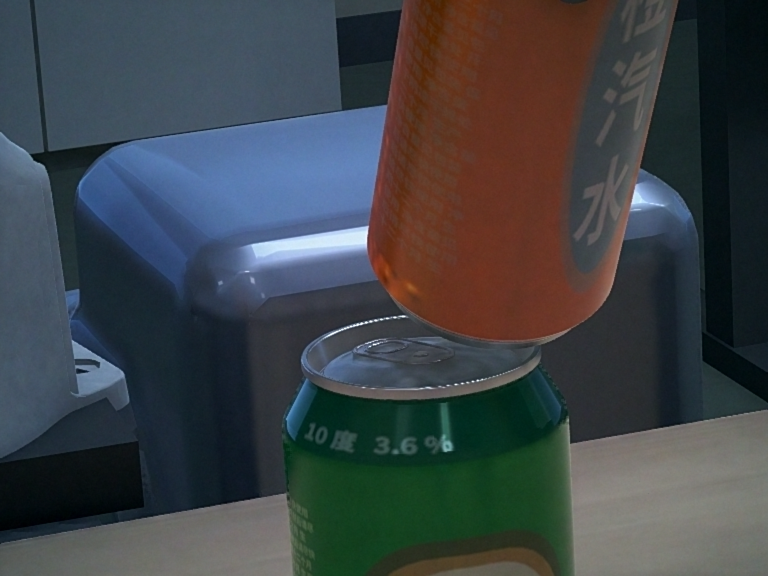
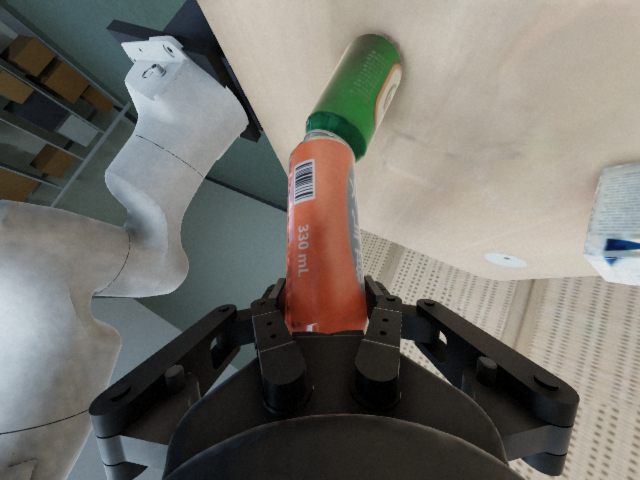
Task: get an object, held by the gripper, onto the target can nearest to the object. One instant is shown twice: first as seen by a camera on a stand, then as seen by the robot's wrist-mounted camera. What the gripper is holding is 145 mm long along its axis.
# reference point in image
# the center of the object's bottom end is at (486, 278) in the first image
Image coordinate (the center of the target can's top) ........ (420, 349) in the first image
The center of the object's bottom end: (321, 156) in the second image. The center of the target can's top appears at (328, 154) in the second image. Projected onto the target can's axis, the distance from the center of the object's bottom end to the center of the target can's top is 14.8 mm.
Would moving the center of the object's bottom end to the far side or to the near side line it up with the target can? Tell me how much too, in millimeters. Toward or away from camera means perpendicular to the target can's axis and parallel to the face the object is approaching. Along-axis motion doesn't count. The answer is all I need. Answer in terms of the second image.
16 mm to the far side
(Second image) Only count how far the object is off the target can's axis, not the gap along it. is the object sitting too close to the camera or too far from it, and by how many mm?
too close to the camera, 16 mm
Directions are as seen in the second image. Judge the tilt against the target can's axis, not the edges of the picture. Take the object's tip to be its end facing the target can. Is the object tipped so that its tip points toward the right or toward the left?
Its tip points toward the left.
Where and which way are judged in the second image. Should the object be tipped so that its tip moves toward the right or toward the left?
Its tip should move toward the right.
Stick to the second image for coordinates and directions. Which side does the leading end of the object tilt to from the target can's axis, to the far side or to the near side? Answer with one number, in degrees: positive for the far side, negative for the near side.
13
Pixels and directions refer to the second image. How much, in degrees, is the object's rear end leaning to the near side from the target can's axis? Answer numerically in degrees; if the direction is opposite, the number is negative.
13
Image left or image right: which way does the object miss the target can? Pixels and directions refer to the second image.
Image left
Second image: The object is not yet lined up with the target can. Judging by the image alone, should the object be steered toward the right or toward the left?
Toward the right
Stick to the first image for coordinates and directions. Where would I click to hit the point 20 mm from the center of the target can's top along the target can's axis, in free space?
(415, 265)
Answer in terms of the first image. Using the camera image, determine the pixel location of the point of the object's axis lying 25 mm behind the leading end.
(502, 195)
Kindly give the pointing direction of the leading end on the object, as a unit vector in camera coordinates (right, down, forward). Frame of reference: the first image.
[-0.12, 0.74, 0.67]
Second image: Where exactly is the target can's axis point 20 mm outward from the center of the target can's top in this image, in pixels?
(319, 171)
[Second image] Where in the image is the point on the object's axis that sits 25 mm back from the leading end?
(321, 181)
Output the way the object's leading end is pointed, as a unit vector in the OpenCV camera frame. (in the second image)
[-0.02, -0.96, 0.27]
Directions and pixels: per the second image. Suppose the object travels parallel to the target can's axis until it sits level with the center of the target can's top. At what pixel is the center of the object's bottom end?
(328, 143)
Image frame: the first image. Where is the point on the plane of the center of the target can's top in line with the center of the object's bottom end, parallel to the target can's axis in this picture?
(489, 340)
